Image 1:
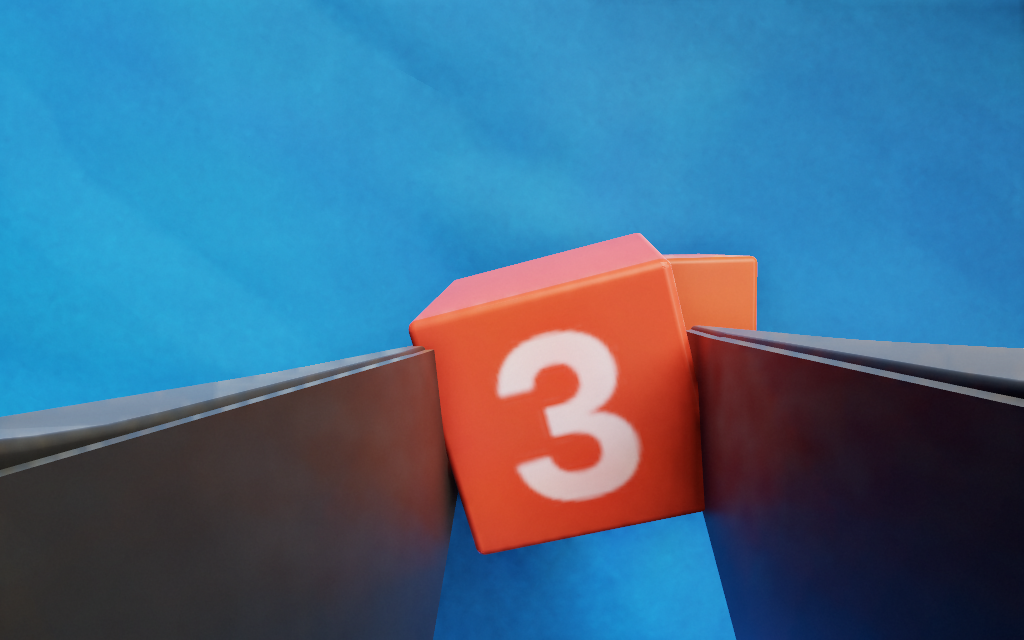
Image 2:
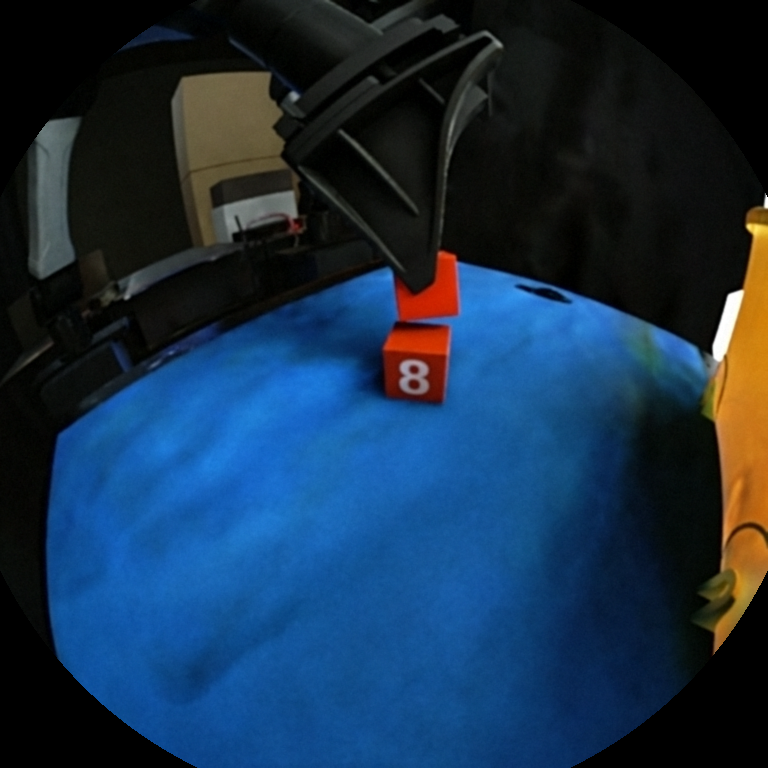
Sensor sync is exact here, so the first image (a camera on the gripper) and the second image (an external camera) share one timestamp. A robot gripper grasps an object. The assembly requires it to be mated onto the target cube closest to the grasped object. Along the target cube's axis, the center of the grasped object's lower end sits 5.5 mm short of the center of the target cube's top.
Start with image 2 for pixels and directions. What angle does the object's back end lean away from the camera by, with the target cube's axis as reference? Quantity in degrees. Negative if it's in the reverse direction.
+7.9

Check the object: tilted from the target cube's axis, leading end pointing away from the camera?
no

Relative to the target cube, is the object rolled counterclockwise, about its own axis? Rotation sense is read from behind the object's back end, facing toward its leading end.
yes

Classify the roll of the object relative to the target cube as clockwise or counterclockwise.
counterclockwise

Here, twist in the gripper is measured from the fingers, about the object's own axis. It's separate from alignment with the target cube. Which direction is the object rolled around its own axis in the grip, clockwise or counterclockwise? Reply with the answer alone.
counterclockwise

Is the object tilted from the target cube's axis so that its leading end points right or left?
right

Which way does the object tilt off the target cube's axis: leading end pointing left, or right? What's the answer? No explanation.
right

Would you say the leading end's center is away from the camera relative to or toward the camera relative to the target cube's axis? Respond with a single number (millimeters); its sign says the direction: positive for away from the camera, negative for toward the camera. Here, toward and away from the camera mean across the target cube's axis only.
+16.8

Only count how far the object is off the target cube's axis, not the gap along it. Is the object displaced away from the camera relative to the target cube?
Yes
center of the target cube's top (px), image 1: (668,349)
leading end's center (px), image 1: (568,348)
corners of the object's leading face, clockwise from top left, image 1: (450,280), (641,230), (685,415), (502,455)
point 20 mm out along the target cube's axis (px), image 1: (708,372)
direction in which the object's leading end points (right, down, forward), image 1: [0.09, -0.22, 0.97]
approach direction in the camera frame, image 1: [-0.04, -0.11, 0.99]
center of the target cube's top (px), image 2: (418,335)
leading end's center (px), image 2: (426,311)
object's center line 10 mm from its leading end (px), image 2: (424,292)
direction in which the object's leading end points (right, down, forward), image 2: [0.14, 0.86, 0.48]
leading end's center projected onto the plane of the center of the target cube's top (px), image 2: (426,320)
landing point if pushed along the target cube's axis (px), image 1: (564,343)
